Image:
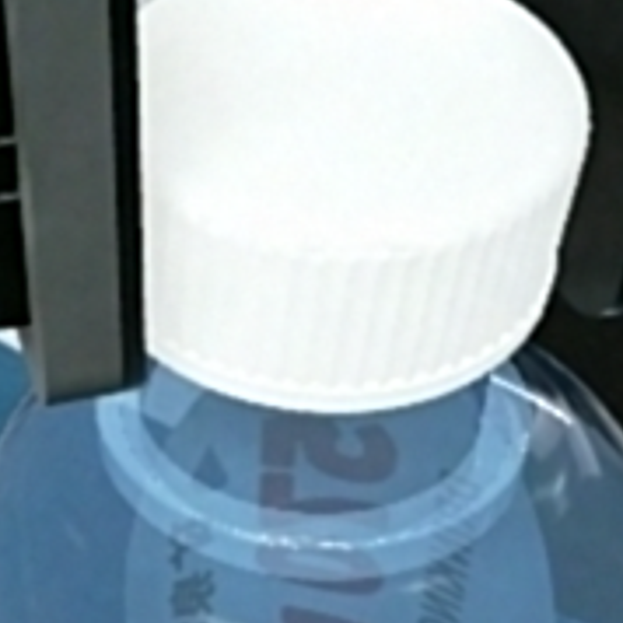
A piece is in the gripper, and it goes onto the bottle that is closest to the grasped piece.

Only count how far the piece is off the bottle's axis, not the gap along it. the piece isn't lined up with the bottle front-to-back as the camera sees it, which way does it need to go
forward, toward the camera

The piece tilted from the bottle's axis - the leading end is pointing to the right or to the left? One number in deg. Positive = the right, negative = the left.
-2.9

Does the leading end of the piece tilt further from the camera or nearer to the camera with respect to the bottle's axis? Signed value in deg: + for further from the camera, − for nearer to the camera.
8.6

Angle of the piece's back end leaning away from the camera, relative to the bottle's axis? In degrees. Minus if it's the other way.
-8.6
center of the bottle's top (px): x=304, y=391
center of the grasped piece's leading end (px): x=308, y=241
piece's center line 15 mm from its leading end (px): x=331, y=78
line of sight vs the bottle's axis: 48.5°
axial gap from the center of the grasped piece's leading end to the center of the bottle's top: 12.8 mm
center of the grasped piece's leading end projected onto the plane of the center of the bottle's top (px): x=299, y=373
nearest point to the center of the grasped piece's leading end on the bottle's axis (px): x=314, y=258
